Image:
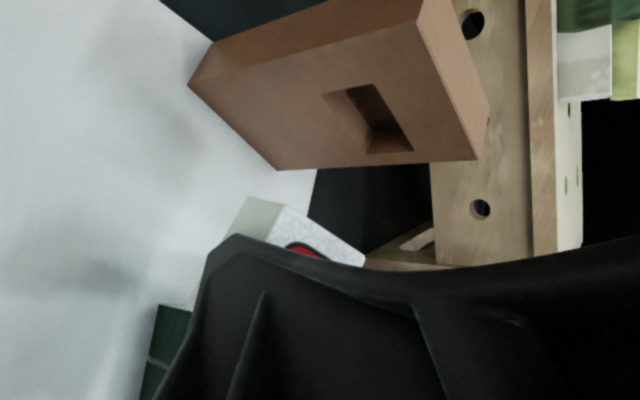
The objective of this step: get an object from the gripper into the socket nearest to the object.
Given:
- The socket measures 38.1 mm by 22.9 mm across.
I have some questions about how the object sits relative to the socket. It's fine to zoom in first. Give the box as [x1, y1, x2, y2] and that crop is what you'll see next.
[190, 0, 550, 360]
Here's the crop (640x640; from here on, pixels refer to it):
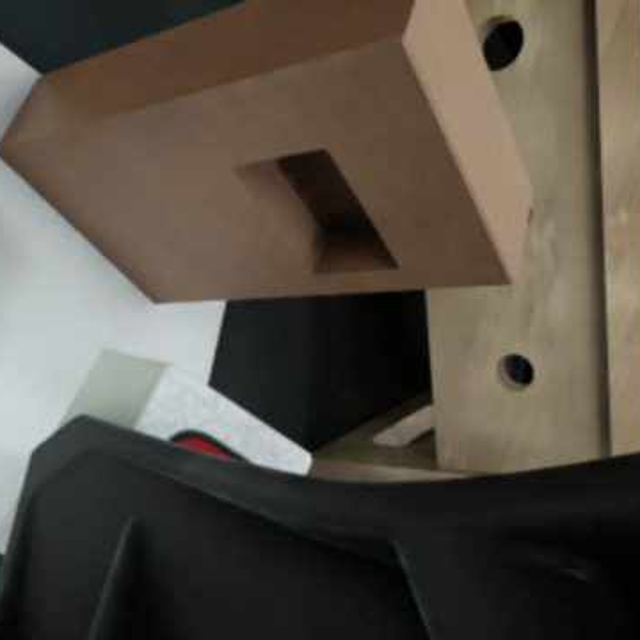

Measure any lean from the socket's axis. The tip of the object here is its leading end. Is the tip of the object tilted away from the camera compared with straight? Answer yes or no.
no

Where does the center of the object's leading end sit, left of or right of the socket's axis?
Left

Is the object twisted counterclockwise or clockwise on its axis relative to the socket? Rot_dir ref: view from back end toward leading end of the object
Counterclockwise

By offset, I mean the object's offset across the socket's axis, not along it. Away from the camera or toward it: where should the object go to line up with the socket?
Away from it

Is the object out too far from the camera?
No
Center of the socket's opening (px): (318, 219)
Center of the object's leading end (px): (211, 401)
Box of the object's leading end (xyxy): [102, 344, 315, 456]
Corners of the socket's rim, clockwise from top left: (230, 166), (326, 148), (400, 268), (312, 274)
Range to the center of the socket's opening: 16.2 cm
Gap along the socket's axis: 5.18 cm
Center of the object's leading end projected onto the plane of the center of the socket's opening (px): (295, 175)
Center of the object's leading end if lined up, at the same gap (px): (244, 435)
